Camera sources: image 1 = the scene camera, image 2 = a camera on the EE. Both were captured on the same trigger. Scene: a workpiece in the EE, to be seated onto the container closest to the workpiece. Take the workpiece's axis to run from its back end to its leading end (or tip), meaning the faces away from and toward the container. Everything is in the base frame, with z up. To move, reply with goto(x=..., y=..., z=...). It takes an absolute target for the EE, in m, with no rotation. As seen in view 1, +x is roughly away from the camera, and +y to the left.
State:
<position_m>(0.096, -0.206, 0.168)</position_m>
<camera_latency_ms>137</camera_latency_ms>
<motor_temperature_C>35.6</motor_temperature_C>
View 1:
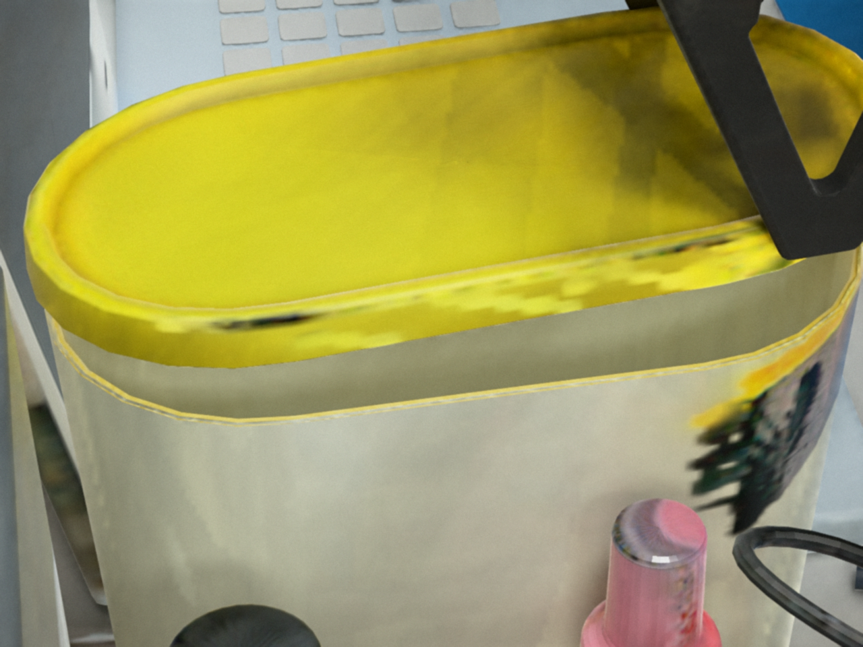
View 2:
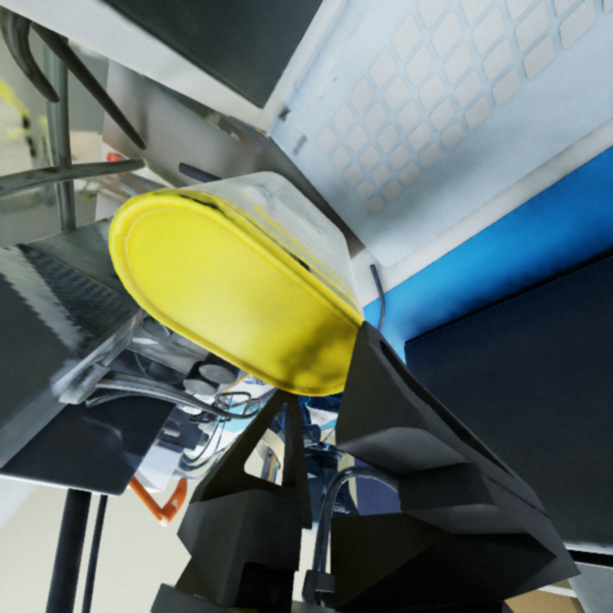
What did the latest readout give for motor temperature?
35.6 C

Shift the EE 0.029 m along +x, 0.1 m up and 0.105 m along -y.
goto(x=0.125, y=-0.311, z=0.268)
